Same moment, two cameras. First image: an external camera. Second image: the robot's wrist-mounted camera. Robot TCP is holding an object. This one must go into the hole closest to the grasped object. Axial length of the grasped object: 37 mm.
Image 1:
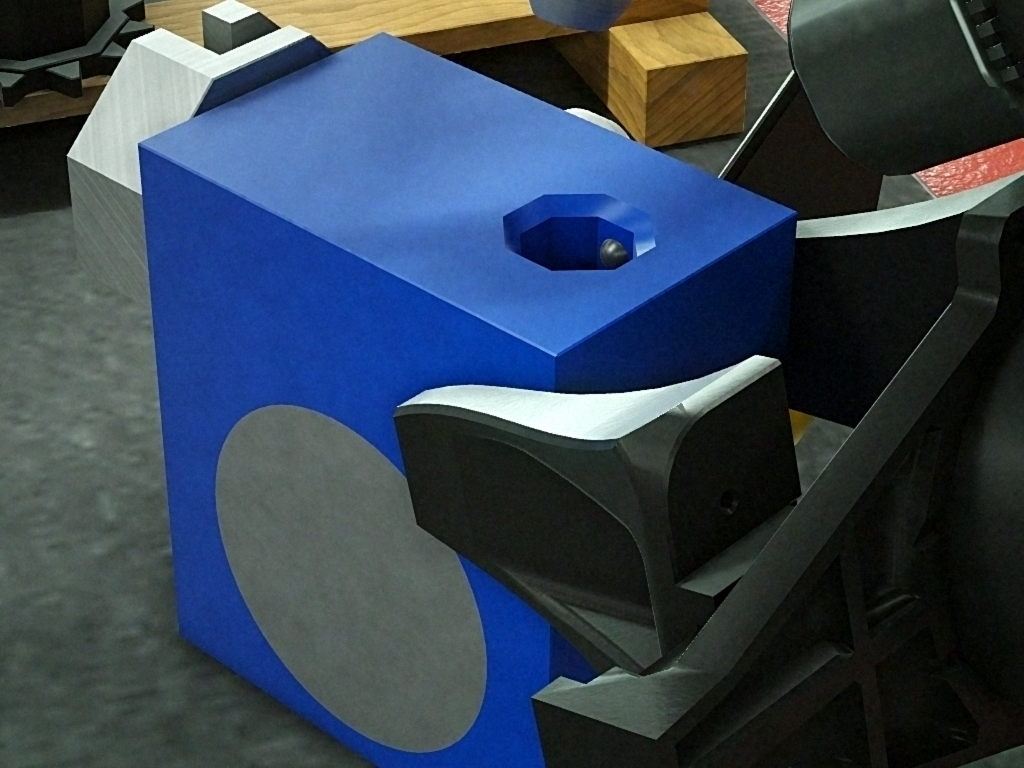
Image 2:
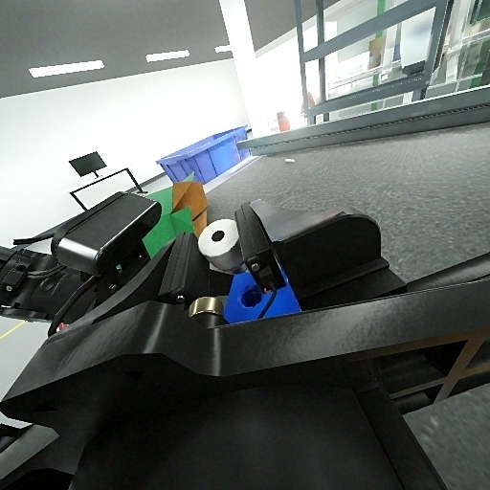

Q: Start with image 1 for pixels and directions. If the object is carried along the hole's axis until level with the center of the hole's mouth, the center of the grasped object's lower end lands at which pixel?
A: [568, 224]
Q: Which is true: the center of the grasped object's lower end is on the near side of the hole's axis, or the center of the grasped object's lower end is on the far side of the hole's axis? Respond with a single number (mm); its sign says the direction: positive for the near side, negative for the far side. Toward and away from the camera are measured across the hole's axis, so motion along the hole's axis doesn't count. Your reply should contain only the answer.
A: -2
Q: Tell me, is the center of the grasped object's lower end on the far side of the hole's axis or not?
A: yes
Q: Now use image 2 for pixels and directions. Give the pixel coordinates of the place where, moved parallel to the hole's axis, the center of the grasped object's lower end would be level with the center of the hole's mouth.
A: [253, 296]
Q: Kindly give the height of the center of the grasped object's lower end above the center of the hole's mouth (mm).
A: 33 mm
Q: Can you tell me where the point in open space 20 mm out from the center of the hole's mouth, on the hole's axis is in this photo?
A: [242, 279]
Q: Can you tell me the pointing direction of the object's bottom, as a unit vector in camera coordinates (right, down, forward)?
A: [0.32, 0.56, 0.77]
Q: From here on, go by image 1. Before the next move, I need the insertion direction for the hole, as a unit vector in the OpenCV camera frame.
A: [0.00, 0.83, 0.56]
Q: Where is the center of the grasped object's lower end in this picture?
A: [571, 20]
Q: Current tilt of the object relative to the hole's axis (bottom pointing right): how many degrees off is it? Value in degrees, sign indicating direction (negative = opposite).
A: -10
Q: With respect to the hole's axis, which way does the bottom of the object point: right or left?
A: left
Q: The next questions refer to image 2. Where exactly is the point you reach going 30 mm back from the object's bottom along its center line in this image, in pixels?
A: [223, 243]
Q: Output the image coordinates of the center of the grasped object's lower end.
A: [240, 267]
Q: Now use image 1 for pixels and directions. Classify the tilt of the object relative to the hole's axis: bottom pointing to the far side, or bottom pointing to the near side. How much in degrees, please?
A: near side, 14°
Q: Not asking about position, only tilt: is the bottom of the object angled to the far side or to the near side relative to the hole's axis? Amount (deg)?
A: near side, 14°
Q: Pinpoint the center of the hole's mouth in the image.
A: [579, 231]
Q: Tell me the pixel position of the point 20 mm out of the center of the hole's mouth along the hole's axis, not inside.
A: [581, 110]
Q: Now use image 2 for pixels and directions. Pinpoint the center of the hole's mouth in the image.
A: [250, 296]
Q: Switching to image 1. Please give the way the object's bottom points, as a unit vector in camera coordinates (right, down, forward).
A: [-0.19, 0.92, 0.34]
